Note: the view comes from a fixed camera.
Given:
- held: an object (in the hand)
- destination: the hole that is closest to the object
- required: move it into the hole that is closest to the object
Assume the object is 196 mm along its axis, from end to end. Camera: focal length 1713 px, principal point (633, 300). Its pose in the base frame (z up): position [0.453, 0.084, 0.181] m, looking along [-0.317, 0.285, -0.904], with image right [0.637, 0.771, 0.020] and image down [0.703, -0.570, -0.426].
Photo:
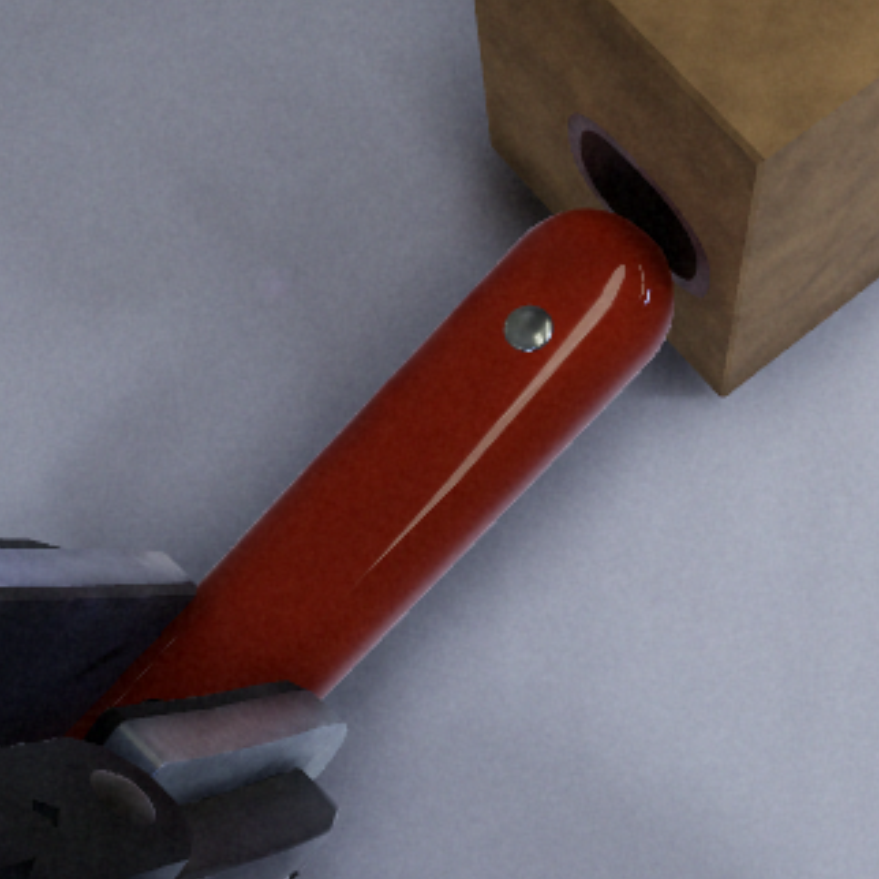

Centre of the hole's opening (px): (637, 205)
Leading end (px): (644, 236)
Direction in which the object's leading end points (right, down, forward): [0.66, -0.71, 0.26]
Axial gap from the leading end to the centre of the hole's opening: 2 mm
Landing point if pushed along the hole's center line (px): (656, 227)
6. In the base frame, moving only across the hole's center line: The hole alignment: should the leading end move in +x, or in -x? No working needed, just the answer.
-x
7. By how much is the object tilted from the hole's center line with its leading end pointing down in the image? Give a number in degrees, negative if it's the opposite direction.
-10
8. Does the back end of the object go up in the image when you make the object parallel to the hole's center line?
Yes
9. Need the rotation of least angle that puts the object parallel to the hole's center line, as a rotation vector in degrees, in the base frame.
[-5, 0, -9]
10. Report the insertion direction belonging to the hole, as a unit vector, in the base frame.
[0.00, 1.00, 0.00]
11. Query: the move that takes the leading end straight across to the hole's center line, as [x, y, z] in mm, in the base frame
[-3.2, 0.0, 0.2]
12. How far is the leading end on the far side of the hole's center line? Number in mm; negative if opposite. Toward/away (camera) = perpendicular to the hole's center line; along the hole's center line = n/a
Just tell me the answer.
-1
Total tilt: 10 degrees
